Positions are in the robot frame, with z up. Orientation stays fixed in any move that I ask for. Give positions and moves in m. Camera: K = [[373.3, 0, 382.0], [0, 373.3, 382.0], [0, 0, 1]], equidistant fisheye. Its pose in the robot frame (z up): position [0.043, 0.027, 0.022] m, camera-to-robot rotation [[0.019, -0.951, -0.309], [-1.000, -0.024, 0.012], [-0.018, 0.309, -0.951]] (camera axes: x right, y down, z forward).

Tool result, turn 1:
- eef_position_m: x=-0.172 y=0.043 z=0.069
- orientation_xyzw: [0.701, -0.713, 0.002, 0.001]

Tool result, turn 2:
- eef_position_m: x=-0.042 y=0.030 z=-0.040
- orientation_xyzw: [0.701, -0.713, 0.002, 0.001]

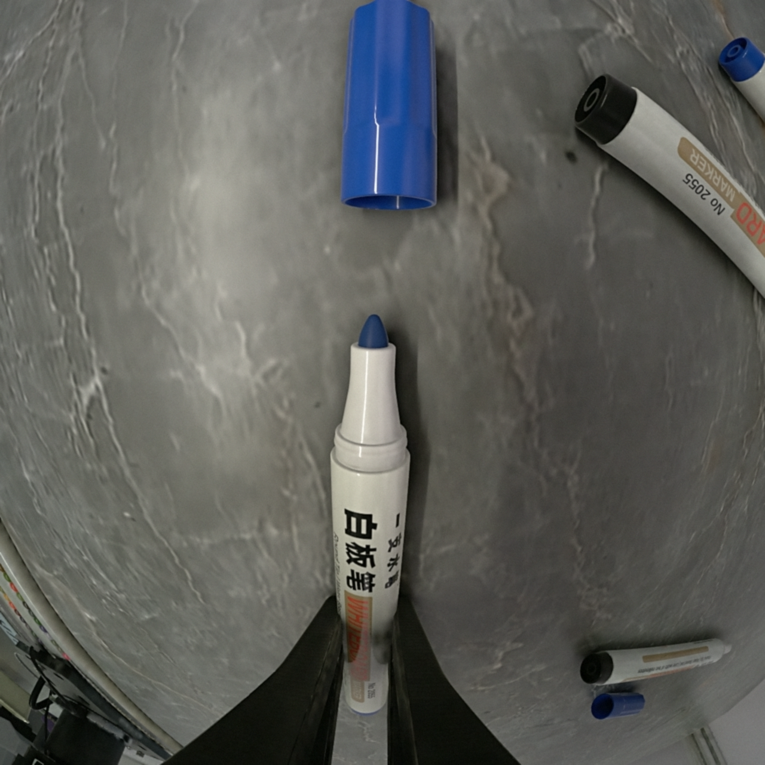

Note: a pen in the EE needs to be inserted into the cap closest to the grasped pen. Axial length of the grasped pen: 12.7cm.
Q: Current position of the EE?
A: x=-0.042 y=0.030 z=-0.040
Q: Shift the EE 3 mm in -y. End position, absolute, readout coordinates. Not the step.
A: x=-0.042 y=0.027 z=-0.040
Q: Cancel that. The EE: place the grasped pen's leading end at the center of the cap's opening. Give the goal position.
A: x=-0.025 y=0.028 z=-0.040
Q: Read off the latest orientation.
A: [0.701, -0.713, 0.002, 0.001]
